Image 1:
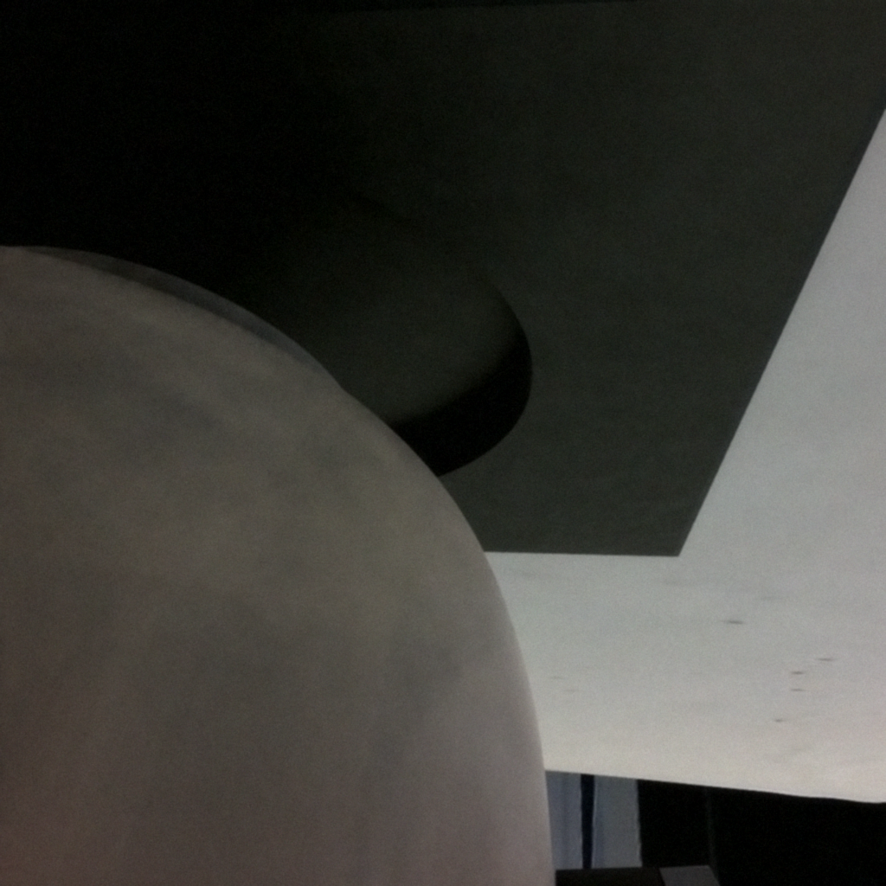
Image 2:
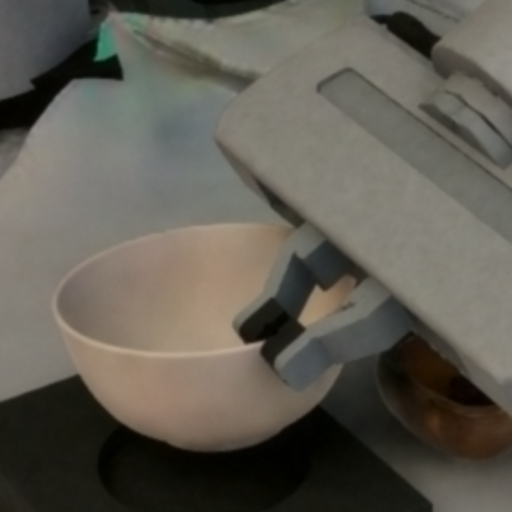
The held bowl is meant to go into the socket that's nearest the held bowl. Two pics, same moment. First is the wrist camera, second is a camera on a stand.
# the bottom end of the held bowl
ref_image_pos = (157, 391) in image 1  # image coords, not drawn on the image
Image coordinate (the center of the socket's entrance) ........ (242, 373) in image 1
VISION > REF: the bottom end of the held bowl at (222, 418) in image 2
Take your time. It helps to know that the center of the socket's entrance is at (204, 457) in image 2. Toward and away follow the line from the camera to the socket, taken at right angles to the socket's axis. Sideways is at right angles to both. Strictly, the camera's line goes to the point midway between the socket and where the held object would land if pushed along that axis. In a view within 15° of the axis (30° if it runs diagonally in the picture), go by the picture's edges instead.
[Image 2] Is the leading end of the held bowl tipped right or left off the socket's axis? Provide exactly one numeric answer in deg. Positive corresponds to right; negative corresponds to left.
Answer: 2.9
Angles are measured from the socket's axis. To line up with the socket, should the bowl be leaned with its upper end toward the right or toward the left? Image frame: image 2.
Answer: Its upper end should be leaned toward the right.
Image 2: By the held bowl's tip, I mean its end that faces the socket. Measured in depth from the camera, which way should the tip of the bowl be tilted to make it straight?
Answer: Away from the camera
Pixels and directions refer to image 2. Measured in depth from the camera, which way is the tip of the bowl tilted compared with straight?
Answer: Toward the camera
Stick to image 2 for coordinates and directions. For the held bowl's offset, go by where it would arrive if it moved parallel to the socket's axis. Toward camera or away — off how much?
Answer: 11 mm away from the camera.
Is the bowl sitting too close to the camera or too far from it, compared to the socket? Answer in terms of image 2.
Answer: Too far
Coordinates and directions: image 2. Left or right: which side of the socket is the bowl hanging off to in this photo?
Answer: right
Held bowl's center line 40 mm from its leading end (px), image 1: (24, 707)
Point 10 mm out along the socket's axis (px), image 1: (230, 433)
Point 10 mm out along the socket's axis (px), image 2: (203, 437)
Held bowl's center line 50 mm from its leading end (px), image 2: (209, 304)
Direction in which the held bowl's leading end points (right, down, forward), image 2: [0.08, 0.88, 0.46]
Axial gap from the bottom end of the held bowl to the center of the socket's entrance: 11 mm
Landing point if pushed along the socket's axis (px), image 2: (224, 440)
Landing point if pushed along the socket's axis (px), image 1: (174, 323)
